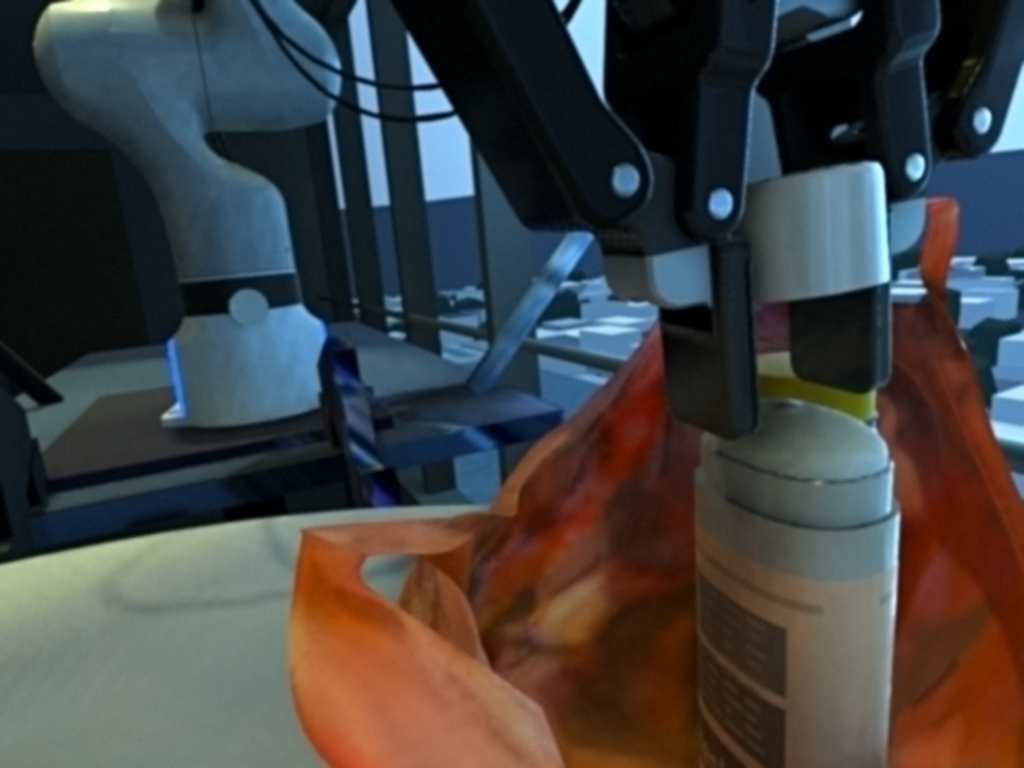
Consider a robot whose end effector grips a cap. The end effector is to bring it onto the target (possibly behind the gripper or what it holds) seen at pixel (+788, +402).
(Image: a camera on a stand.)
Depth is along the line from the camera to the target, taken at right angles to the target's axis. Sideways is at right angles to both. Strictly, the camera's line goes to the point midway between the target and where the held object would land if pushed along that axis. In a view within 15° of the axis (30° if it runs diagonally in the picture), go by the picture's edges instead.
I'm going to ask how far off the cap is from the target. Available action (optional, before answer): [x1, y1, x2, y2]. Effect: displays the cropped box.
[620, 130, 960, 470]
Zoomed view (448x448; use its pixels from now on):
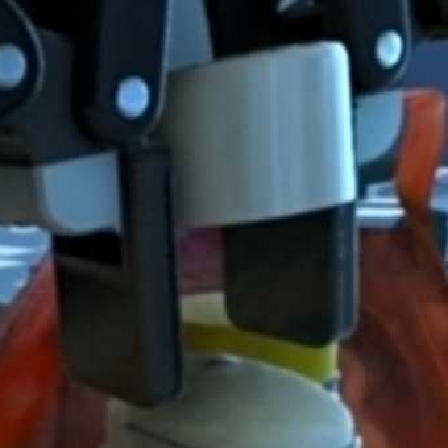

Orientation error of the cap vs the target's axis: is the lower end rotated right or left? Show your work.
Lower end at [198, 212]
20 mm back along its center line: [186, 80]
If it were straight, that would be at [199, 78]
The difference has a component of 13.2 px left
At about 7.2 px/mm, that's 13.2 / 7.2 = 1.8 mm
Its upper end leans asin(1.8 / 20) = 5° that way, so its lower end points right
Answer: right
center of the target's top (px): [222, 359]
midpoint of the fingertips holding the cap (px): [205, 362]
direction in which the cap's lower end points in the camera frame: [0.17, 0.97, 0.18]
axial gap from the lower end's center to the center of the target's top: 23.8 mm
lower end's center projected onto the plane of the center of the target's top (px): [197, 359]
